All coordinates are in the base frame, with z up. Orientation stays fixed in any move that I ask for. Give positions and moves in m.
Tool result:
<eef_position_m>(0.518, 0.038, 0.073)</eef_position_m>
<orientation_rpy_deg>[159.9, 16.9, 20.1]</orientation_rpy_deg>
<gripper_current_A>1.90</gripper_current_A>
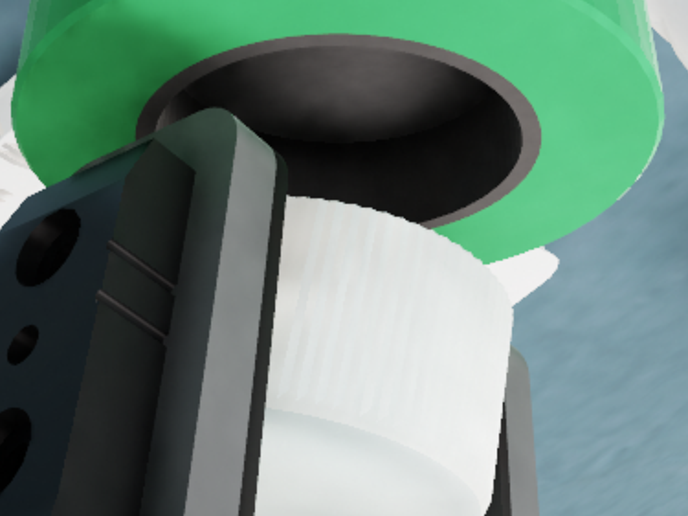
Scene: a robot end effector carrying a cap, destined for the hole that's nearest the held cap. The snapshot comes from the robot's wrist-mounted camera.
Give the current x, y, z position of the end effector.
(0.518, 0.038, 0.073)
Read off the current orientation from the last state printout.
[159.9, 16.9, 20.1]
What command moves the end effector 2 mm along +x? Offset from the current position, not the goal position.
(0.002, 0.000, 0.000)
